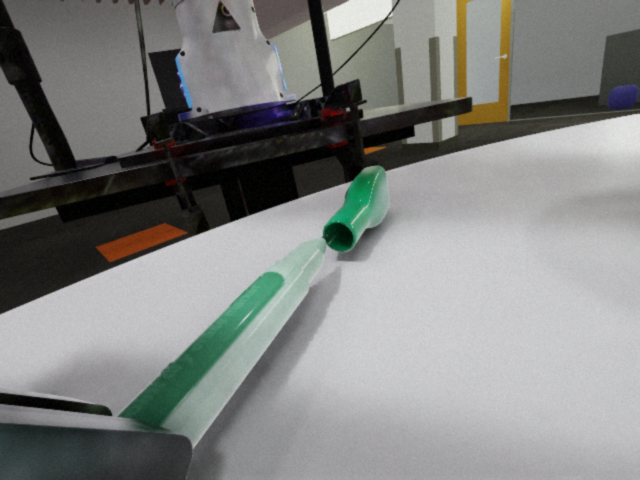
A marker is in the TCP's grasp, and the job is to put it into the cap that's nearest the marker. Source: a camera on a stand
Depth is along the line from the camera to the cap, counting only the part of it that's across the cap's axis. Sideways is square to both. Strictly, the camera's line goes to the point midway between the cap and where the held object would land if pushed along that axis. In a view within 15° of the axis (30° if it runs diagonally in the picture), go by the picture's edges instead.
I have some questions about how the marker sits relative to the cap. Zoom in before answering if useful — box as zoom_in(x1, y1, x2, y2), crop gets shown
zoom_in(270, 190, 370, 290)
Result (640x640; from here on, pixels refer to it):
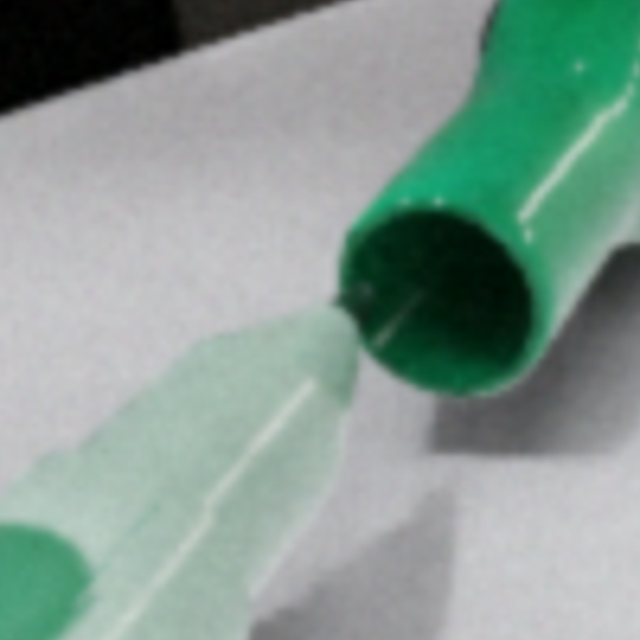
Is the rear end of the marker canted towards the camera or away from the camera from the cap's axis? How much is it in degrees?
towards, 1 deg
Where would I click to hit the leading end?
[371, 286]
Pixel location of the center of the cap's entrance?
[439, 300]
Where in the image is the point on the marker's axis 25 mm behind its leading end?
[118, 577]
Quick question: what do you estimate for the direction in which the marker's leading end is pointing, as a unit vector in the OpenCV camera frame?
[0.38, -0.42, 0.83]
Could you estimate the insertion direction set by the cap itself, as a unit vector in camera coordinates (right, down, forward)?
[0.38, -0.44, 0.81]
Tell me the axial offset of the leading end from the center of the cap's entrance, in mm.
2.5 mm
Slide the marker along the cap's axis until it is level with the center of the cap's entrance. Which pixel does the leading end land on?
[390, 263]
